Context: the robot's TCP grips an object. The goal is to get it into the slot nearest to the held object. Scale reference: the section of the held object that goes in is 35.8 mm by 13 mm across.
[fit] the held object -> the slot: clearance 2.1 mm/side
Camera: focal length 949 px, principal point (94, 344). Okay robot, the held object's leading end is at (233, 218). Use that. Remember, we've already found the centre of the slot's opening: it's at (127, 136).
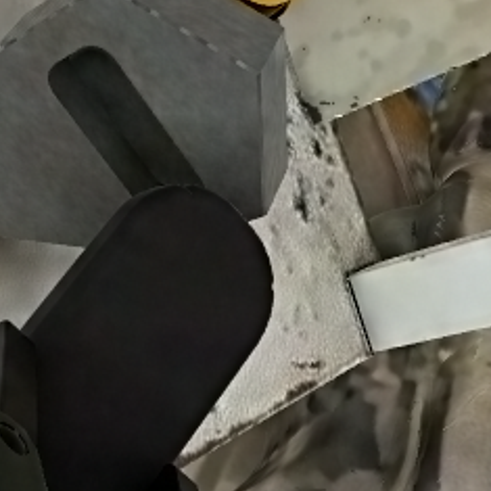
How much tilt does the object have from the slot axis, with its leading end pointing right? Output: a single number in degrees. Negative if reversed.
8.0

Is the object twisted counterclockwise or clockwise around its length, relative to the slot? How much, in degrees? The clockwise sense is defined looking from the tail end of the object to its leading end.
Counterclockwise, 3.5°

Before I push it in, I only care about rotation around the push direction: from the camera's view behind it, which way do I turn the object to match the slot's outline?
Clockwise

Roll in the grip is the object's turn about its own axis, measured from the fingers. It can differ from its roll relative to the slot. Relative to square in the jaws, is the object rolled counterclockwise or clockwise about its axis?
Clockwise

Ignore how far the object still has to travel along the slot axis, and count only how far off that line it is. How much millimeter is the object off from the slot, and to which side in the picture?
26.5 mm to the right

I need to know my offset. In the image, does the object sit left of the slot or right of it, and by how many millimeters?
Right of it, 26.5 mm

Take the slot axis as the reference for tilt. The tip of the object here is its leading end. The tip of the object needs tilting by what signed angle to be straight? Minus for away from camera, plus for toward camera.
-21.0°

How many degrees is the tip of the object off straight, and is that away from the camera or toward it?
21.0°, toward the camera

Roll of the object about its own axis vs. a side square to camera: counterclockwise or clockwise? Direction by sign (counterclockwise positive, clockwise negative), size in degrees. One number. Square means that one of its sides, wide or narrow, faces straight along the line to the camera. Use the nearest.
-26.2
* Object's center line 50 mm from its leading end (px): (83, 415)
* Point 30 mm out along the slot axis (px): (67, 229)
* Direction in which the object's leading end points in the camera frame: [0.59, -0.76, 0.27]
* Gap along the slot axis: 6.2 mm
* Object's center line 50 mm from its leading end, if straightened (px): (142, 404)
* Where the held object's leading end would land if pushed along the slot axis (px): (242, 199)
